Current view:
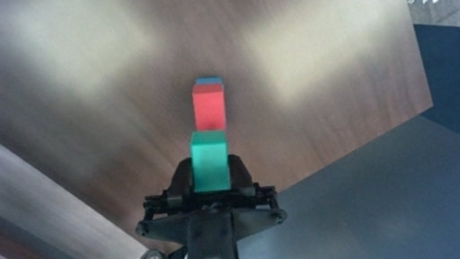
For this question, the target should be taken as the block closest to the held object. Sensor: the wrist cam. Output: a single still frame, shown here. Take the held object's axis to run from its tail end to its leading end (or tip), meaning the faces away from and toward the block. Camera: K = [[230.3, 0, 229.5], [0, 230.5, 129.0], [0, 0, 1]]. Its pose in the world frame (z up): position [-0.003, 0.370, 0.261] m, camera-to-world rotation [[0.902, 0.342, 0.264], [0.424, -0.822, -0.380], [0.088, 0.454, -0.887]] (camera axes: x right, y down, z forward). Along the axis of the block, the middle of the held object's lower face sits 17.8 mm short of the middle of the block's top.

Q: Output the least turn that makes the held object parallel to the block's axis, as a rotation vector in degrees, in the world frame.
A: [4, 2, 0]
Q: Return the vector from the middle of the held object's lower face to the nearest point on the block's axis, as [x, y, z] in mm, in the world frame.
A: [-12.2, 28.2, 0.0]
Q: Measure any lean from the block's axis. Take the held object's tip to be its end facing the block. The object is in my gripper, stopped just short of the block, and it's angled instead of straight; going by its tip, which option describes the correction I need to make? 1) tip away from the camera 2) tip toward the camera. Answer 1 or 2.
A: 2
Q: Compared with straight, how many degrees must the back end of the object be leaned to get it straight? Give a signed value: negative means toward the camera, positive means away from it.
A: +4.7°
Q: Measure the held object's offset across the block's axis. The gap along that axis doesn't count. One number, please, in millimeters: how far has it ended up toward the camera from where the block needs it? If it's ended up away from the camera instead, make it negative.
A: -30.7 mm
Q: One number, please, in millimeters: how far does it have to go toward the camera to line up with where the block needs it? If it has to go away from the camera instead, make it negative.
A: +30.7 mm
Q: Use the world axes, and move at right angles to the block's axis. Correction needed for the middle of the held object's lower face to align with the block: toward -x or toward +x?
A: -x
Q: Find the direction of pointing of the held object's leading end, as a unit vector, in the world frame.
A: [0.04, -0.07, -1.00]
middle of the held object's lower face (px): (210, 158)
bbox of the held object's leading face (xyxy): [192, 129, 227, 185]
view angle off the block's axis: 25.2°
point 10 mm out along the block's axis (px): (210, 126)
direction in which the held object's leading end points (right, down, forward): [-0.08, -0.38, 0.92]
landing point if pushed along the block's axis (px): (210, 148)
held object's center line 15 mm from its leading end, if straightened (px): (211, 167)
